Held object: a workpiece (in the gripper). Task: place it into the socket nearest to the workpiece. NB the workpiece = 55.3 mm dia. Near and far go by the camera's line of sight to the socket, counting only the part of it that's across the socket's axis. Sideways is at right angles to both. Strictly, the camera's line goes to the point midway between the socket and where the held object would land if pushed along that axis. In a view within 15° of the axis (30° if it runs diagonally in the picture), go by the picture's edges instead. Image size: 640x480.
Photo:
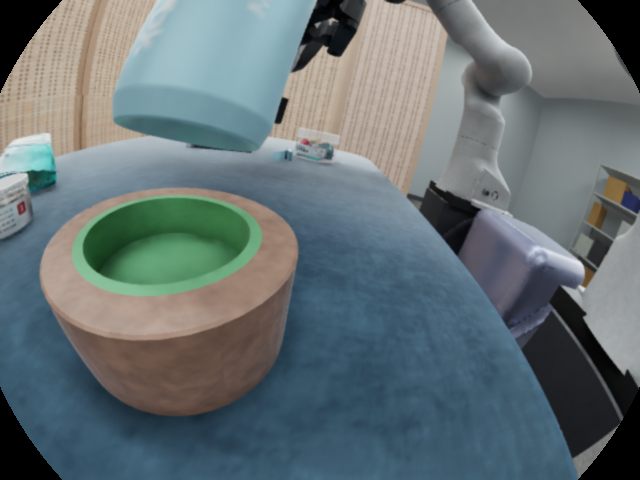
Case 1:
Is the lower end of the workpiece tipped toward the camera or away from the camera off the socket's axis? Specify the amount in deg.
12° toward
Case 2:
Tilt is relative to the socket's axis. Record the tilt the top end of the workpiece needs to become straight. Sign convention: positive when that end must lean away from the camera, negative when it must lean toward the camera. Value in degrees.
-12°
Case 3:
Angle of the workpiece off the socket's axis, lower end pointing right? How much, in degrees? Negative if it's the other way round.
-10
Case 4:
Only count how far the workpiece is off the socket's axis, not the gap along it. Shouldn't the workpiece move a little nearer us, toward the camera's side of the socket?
Yes
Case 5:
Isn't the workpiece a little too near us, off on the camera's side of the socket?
No
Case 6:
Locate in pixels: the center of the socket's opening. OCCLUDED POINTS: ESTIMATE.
(165, 227)
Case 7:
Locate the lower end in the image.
(185, 135)
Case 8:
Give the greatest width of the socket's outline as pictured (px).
169
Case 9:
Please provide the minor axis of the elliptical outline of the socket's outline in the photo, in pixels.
85
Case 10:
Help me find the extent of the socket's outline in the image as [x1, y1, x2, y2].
[82, 197, 249, 284]
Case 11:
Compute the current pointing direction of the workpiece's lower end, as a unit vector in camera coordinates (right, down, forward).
[-0.24, 0.96, 0.18]
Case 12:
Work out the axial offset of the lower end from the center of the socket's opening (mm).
30.6
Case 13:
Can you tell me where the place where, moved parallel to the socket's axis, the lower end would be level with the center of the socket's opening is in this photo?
(183, 221)
